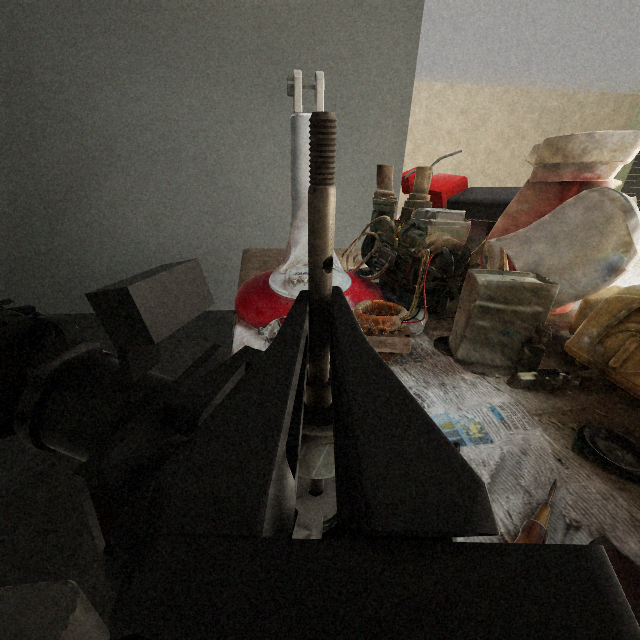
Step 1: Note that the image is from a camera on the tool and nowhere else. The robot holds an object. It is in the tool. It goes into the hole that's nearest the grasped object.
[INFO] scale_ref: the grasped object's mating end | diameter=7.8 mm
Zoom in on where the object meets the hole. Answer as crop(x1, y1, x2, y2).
crop(260, 440, 360, 540)
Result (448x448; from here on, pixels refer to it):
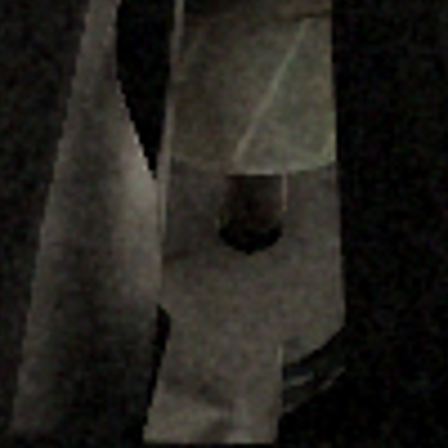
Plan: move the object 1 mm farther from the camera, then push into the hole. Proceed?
Not yet. Swing the object's top 4° farther from the camera, pivoting on its leading end. Then make that move, and slide it straight in.
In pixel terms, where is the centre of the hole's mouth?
(250, 221)
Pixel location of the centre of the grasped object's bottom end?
(253, 202)
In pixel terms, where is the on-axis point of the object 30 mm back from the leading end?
(256, 46)
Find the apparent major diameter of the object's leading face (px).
63 px
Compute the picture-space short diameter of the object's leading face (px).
62 px
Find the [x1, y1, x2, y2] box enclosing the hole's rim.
[218, 190, 282, 252]
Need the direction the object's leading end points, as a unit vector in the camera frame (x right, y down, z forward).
[-0.02, 0.87, 0.50]
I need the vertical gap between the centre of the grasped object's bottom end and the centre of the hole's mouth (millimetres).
4 mm
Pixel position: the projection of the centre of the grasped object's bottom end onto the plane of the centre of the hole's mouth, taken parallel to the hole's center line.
(253, 225)
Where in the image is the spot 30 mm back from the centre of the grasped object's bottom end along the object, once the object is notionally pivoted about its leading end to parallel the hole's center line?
(258, 31)
